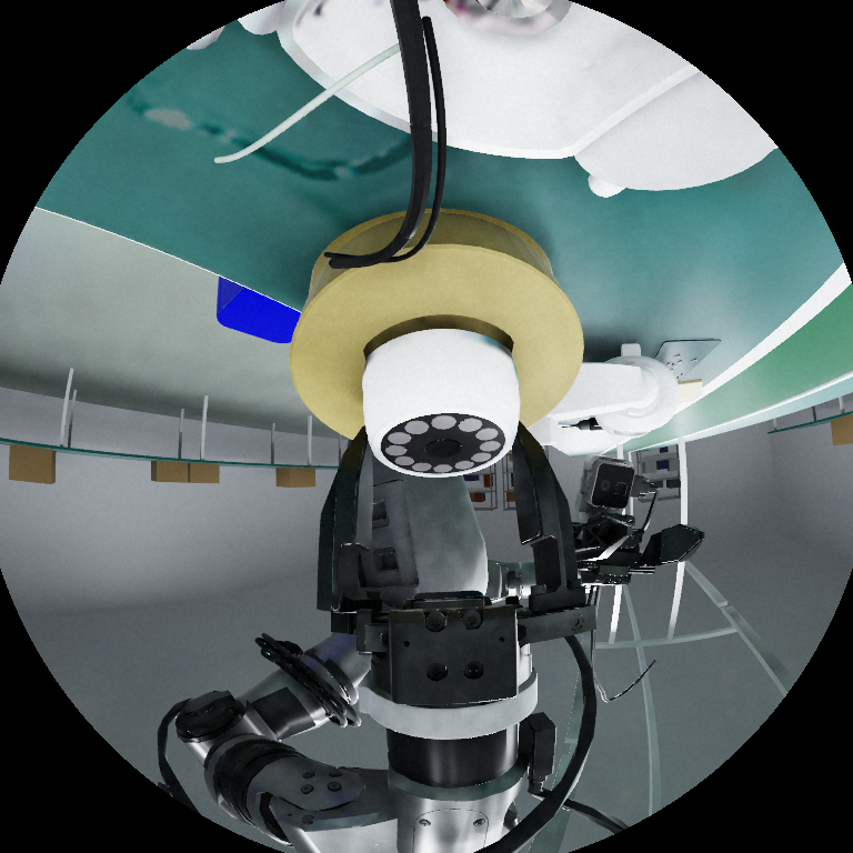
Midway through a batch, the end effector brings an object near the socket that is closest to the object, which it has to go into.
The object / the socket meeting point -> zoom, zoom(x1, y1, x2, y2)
zoom(350, 250, 600, 500)
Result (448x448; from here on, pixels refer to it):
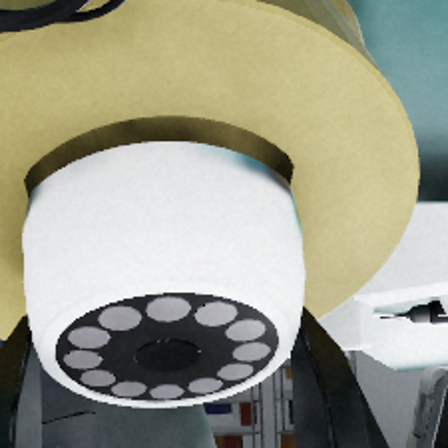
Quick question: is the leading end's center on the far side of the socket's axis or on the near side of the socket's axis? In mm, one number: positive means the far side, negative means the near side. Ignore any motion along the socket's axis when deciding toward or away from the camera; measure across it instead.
3.0
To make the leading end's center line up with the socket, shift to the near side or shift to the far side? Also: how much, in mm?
near side, 3.0 mm
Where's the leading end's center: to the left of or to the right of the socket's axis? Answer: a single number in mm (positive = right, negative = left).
-0.5
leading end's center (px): (160, 259)
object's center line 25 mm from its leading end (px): (166, 341)
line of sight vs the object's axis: 52°
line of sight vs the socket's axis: 50°
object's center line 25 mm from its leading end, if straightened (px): (168, 341)
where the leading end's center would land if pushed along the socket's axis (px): (160, 250)
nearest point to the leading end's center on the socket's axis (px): (162, 252)
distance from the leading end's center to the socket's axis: 3.0 mm
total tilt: 1°
